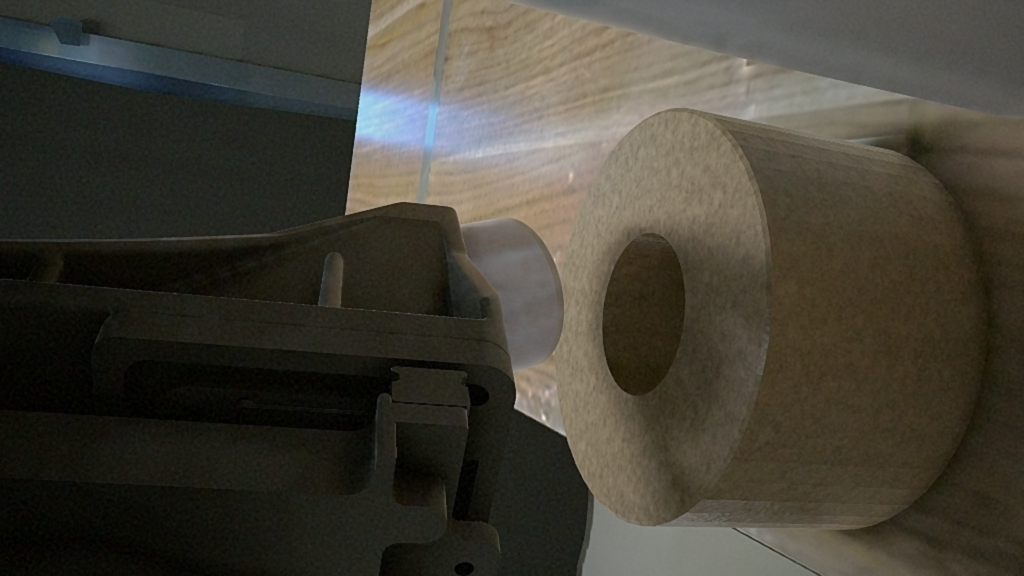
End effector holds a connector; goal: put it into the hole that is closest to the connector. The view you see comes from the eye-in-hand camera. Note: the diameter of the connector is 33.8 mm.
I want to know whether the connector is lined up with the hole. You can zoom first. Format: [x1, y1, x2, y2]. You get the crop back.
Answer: [470, 170, 800, 500]
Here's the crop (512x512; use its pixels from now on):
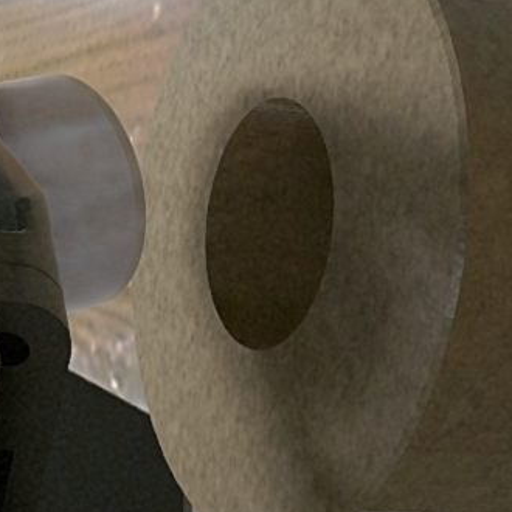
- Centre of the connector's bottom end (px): (74, 189)
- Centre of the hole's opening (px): (264, 223)
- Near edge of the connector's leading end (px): (147, 188)
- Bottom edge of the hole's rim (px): (250, 349)
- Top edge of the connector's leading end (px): (61, 72)
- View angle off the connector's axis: 56 deg
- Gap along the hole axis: 22 mm
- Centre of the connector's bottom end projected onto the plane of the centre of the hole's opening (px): (213, 205)
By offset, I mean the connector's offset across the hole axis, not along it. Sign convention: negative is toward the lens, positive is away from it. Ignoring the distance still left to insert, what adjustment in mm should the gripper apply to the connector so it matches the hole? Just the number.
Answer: -16
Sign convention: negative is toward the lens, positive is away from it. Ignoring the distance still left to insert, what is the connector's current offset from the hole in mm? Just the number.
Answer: 16
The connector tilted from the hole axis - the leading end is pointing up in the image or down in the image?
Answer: Up
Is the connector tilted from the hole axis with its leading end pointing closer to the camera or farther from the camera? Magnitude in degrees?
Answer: Farther, 14 deg
